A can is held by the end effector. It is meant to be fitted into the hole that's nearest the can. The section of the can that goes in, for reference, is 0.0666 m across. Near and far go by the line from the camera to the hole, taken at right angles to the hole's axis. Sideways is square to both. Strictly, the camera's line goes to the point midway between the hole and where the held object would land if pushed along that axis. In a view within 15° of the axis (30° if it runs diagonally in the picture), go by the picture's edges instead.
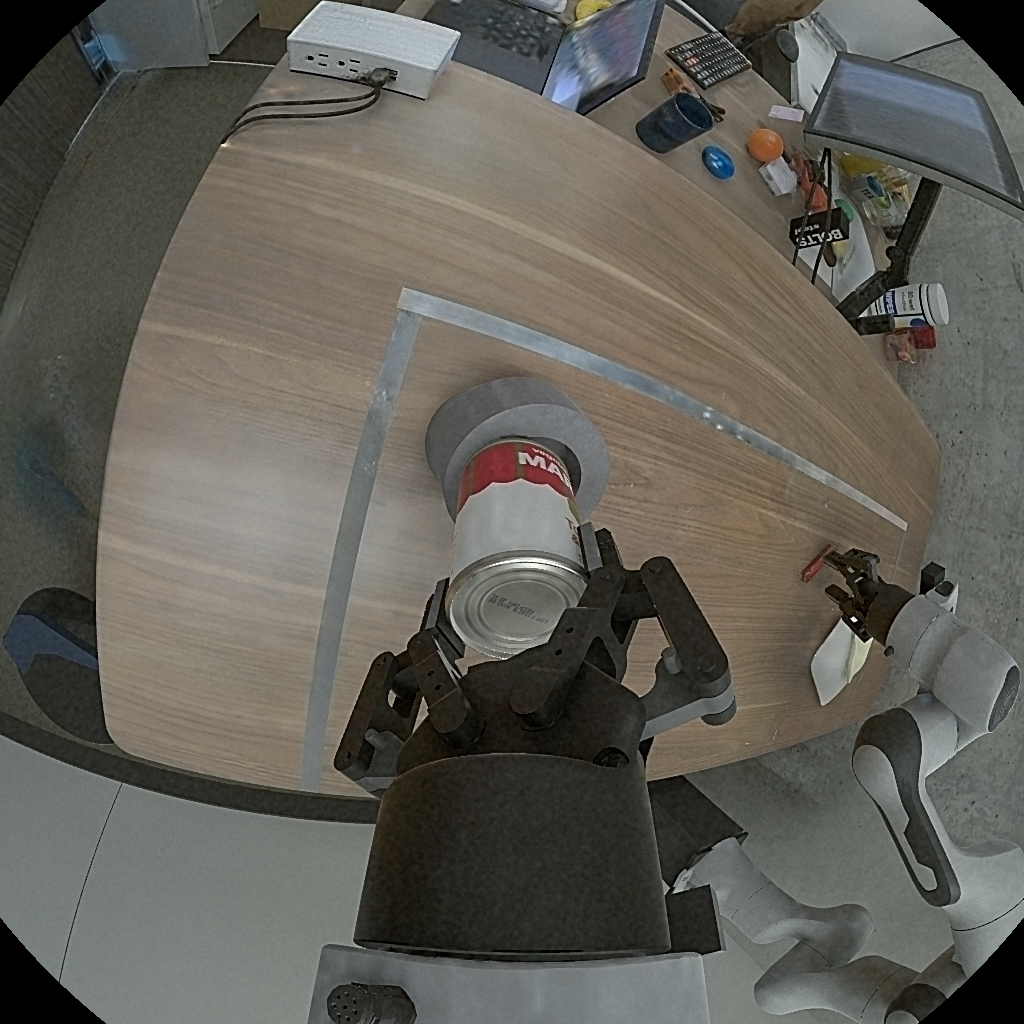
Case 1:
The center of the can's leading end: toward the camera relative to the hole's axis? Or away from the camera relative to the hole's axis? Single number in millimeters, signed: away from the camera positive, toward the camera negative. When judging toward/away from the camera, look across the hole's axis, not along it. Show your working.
Leading end at (514, 487), hole at (530, 484)
Gap along the axis ≈ 7.8 mm
Pushed straight in, it lands at (511, 480)
Its miss has a component of 12.3 px toward the camera
Scale that way ≈ 1.3 px/mm
Offset = 12.3 / 1.3 = 9.5 mm
Answer: -9.5
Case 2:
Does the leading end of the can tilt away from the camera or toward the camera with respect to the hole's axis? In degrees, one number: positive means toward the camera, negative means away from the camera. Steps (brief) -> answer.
Leading end at (514, 487)
50 mm back along its center line: (518, 539)
If it were straight, that would be at (538, 539)
The difference has a component of 6.9 px toward the camera
At about 1.42 px/mm, that's 6.9 / 1.42 = 4.9 mm
Its back end leans asin(4.9 / 50) = 6° that way, so its leading end points away from the camera
Answer: -6
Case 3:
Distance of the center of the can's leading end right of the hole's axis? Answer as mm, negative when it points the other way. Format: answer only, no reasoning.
-9.5
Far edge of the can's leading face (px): (533, 527)
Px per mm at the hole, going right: 1.6
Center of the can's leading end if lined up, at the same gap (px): (534, 491)
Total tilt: 12°
